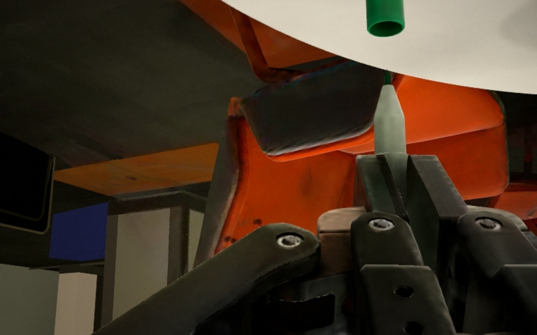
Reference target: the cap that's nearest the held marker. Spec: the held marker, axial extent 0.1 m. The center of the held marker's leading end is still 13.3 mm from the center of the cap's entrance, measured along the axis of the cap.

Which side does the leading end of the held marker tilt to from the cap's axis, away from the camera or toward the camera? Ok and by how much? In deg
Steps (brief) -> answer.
Leading end at (387, 68)
20 mm back along its center line: (389, 138)
If it were straight, that would be at (390, 137)
The difference has a component of 2.2 px away from the camera
At about 1.14 px/mm, that's 2.2 / 1.14 = 1.9 mm
Its tail end leans asin(1.9 / 20) = 5° that way, so its leading end points toward the camera
=> Toward, 5°
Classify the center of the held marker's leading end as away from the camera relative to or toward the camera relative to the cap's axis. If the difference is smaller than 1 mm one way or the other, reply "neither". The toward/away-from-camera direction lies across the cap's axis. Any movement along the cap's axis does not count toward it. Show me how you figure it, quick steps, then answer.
Leading end at (387, 68), cap at (385, 28)
Gap along the axis ≈ 13.3 mm
Pushed straight in, it lands at (385, 25)
Its miss has a component of 3.2 px toward the camera
Scale that way ≈ 1.65 px/mm
Offset = 3.2 / 1.65 = 1.9 mm
=> Toward
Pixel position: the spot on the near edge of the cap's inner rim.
(385, 21)
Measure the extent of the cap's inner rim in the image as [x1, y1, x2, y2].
[369, 20, 402, 36]
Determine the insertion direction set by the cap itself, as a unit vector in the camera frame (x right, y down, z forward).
[0.01, -0.96, 0.27]
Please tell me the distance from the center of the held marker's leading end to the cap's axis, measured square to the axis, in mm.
1.9 mm
